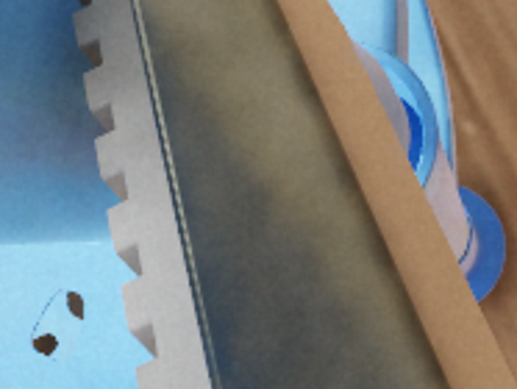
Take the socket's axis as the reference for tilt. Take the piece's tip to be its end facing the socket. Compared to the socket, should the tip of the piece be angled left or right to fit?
Left.
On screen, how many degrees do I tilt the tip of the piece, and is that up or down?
3.0°, down
